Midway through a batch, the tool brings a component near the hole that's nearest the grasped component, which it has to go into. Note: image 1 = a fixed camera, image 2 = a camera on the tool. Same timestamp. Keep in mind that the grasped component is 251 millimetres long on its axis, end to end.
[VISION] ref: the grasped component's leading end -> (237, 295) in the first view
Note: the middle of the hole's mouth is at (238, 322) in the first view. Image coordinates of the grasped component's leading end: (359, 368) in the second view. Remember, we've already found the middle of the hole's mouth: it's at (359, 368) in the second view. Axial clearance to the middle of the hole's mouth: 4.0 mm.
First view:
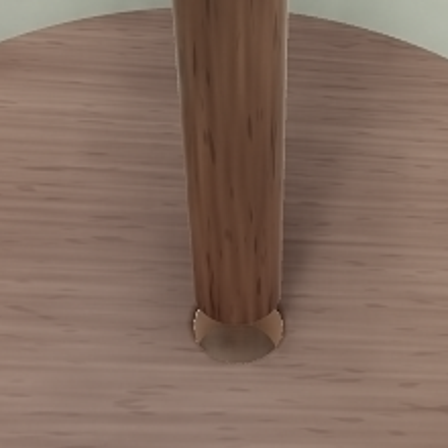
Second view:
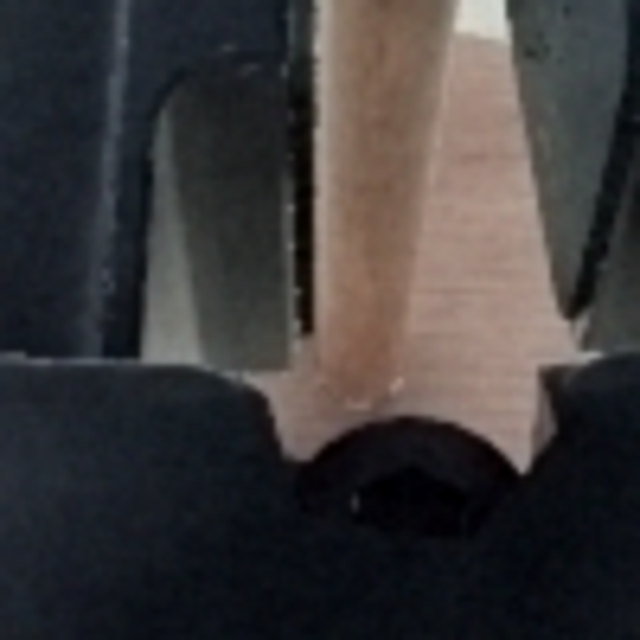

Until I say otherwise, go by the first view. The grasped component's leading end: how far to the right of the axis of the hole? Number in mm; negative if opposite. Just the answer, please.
-0.3
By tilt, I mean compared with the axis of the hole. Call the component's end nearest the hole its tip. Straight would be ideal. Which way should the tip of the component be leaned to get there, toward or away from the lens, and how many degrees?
Away from the lens, 10°
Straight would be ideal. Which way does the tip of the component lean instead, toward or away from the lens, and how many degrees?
Toward the lens, 10°
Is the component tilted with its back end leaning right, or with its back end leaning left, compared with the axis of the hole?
left
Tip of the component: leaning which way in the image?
Right
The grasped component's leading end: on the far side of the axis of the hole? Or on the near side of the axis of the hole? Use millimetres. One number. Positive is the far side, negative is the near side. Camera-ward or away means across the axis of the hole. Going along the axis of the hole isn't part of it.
1.8
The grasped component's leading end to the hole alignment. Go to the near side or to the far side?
near side
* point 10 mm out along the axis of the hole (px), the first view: (240, 281)
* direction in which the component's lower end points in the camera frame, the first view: [-0.05, 0.71, 0.70]
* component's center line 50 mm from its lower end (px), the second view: (369, 258)
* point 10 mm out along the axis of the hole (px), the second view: (358, 340)
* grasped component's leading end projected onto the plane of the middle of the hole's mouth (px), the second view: (360, 379)
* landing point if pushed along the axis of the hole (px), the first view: (237, 311)
